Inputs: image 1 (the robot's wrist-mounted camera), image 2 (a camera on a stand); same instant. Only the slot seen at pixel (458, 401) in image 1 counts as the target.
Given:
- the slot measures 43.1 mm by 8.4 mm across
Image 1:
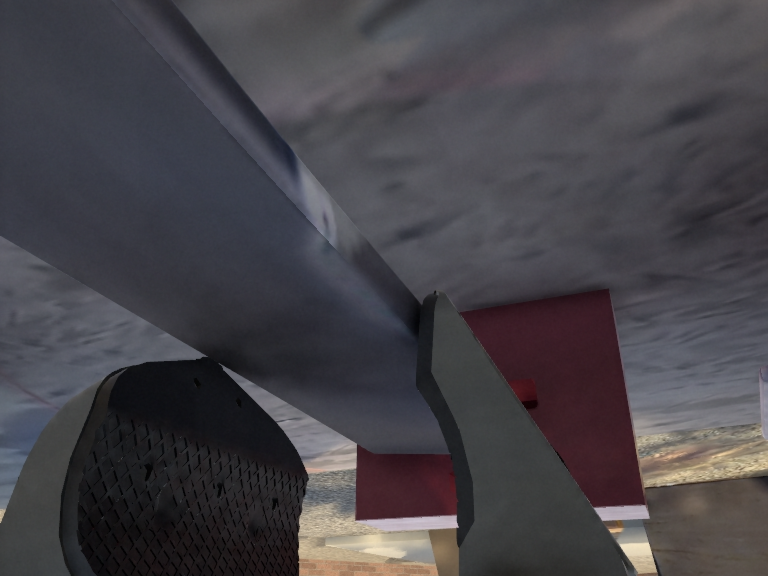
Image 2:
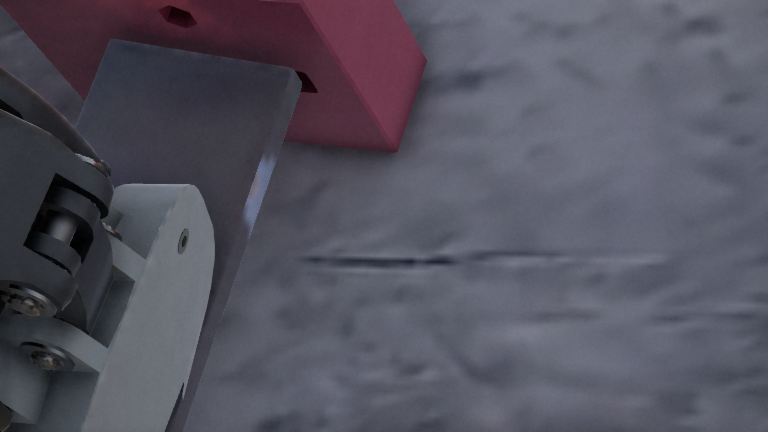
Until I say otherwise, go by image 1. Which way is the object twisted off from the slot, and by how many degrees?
Clockwise, 5°

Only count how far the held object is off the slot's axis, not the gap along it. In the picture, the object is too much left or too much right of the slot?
Too much left

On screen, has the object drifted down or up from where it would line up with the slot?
Down

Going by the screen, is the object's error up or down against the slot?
The error is down on the screen.

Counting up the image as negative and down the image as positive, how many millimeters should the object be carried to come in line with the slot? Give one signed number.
-11.8 mm
